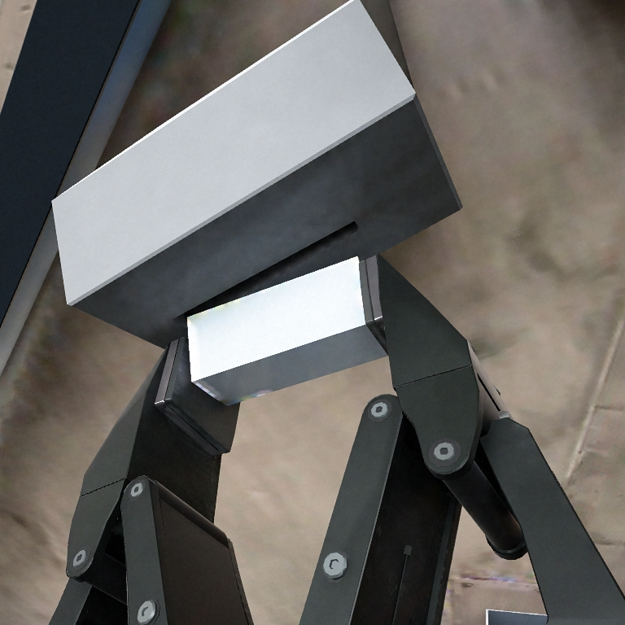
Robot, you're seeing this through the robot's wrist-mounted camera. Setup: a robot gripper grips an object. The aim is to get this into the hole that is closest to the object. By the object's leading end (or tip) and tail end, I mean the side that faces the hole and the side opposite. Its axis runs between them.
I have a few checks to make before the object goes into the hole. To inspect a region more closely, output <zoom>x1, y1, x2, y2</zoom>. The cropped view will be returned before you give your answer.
<zoom>60, 120, 420, 480</zoom>
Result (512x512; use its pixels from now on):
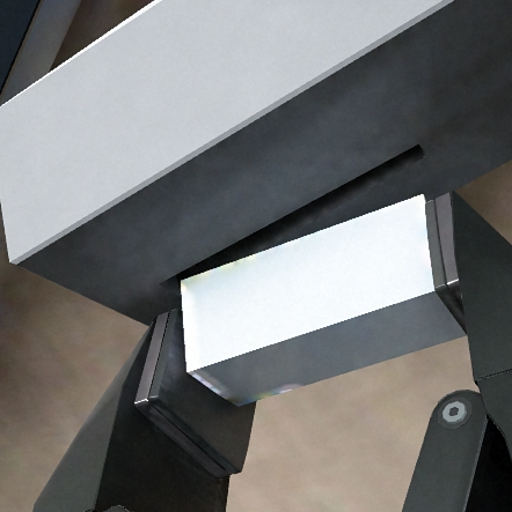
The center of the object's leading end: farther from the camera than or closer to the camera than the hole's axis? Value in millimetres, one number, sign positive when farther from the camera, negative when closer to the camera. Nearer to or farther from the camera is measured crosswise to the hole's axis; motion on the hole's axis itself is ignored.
-2
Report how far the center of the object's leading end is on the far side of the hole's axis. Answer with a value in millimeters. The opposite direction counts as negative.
-2
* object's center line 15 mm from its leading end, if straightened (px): [322, 312]
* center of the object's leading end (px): [297, 239]
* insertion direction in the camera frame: [-0.31, -0.82, 0.48]
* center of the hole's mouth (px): [289, 221]
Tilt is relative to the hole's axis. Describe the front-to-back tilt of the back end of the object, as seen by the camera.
Leaning toward the camera
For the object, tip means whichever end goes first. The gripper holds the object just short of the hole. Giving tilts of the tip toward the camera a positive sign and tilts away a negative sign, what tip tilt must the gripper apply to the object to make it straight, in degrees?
+2°
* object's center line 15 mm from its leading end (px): [304, 315]
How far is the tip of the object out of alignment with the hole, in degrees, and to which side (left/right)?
11 degrees, right
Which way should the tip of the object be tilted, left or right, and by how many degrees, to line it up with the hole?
Left, 11 degrees
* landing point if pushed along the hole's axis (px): [289, 216]
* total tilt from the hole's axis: 11°
